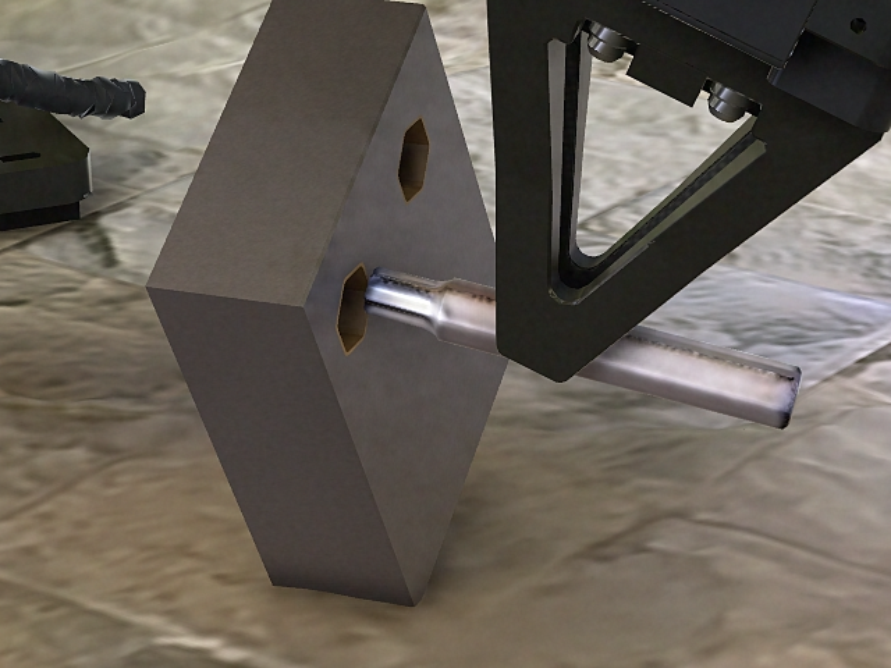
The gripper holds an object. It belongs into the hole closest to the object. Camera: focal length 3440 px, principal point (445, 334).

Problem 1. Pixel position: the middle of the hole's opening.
(354, 309)

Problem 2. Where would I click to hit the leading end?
(369, 288)

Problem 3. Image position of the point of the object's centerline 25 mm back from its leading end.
(511, 325)

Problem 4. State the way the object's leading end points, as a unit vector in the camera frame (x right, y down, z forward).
[-0.96, -0.25, 0.14]

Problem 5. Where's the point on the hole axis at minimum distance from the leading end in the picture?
(359, 309)

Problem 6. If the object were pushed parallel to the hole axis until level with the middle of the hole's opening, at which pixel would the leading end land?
(363, 288)

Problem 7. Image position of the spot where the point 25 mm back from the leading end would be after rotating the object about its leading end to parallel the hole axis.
(507, 306)

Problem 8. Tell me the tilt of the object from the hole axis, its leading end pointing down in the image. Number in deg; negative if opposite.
-7.1

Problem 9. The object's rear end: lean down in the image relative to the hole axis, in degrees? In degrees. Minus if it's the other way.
+7.1

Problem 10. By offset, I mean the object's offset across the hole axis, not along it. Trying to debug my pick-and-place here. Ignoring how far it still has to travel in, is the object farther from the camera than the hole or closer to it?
Farther

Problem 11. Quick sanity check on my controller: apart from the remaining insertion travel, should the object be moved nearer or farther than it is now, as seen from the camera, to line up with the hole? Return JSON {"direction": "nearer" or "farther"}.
{"direction": "nearer"}

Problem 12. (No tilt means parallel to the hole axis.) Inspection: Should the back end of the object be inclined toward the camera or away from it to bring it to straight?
The back end should be inclined 11.6° toward the camera.

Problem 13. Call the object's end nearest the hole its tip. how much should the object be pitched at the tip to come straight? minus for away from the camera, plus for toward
-11.6°
